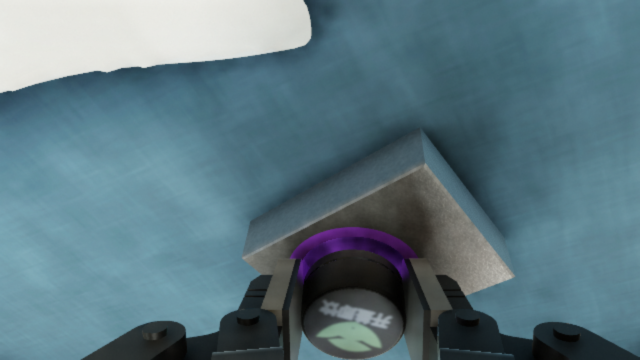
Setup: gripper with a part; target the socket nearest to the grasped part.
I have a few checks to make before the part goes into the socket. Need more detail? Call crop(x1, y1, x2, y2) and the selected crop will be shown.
crop(300, 170, 490, 360)
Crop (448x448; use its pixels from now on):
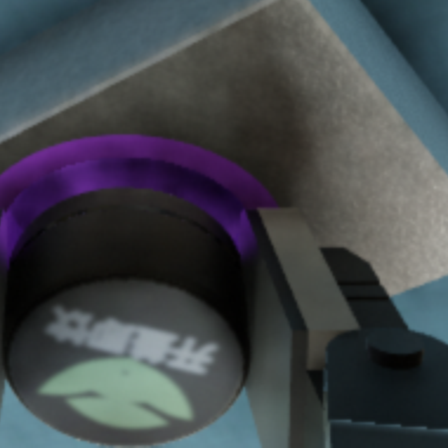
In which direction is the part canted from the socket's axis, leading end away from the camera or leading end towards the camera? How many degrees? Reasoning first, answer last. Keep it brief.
If it were straight, the part would be seen about 51° from end-on
It's seen about 43° from end-on
Its tail end leans 51 - 43 = 8° towards the camera, so its leading end points away from the camera
Answer: 8° away
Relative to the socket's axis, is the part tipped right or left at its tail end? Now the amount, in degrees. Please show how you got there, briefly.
Leading end at [125, 278]
10 mm back along its center line: [125, 335]
If it were straight, that would be at [124, 343]
The difference has a component of 1.1 px right
At about 8.25 px/mm, that's 1.1 / 8.25 = 0.1 mm
Its tail end leans asin(0.1 / 10) = 1° that way, so its leading end points left
Answer: 1° right
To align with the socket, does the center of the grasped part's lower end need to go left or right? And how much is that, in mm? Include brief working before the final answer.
Leading end at [125, 278], socket at [127, 247]
Gap along the axis ≈ 5.1 mm
Pushed straight in, it lands at [126, 247]
Its miss has a component of 1.7 px left
Scale that way ≈ 7.63 px/mm
Offset = 1.7 / 7.63 = 0.2 mm
Answer: 0.2 mm right
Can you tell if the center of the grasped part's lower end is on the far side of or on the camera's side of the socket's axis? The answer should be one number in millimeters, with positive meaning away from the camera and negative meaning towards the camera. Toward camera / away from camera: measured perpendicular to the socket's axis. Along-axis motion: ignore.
0.0
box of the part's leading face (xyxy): [9, 186, 243, 361]
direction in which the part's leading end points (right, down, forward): [0.06, -0.52, 0.86]
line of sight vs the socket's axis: 50°
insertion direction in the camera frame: [0.07, -0.64, 0.77]
